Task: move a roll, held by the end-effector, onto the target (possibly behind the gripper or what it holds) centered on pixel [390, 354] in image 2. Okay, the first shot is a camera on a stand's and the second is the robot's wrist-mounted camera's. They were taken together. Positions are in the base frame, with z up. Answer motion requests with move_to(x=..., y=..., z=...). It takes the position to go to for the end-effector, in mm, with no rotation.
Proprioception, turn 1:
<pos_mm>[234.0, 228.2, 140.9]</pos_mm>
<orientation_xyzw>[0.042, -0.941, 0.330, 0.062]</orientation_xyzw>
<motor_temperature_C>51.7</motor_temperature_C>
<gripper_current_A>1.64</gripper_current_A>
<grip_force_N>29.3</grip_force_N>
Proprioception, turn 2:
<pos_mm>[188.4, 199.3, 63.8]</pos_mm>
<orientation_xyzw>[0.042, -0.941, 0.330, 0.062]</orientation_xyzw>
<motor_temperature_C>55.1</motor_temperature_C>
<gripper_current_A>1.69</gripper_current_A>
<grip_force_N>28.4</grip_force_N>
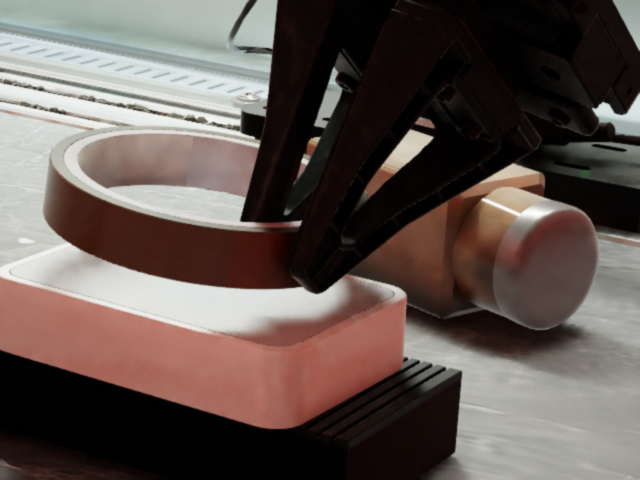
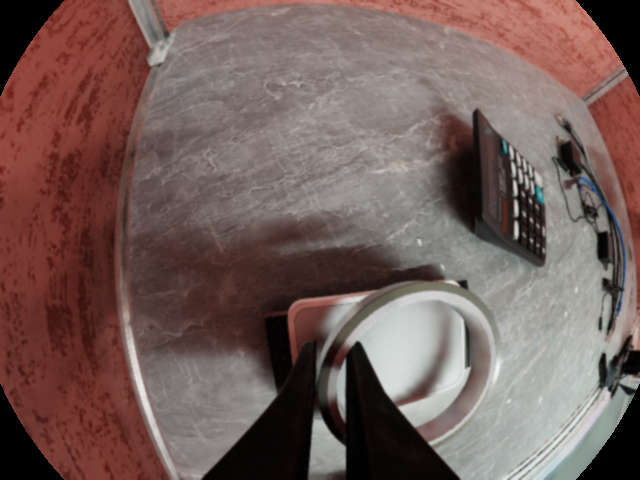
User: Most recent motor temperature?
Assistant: 55.1 C
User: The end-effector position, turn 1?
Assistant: [234.0, 228.2, 140.9]
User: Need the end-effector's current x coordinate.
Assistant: 188.4 mm
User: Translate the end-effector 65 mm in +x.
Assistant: move_to(x=253.4, y=199.3, z=63.8)
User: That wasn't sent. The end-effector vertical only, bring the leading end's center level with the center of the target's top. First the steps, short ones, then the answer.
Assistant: Now at [188.4, 199.3, 63.8]
Move by [0.0, 0.0, -12.5]
x: 188.4 + 0.0 = 188.4
y: 199.3 + 0.0 = 199.3
z: 63.8 - 12.5 = 51.3
Final answer: move_to(x=188.4, y=199.3, z=51.3)
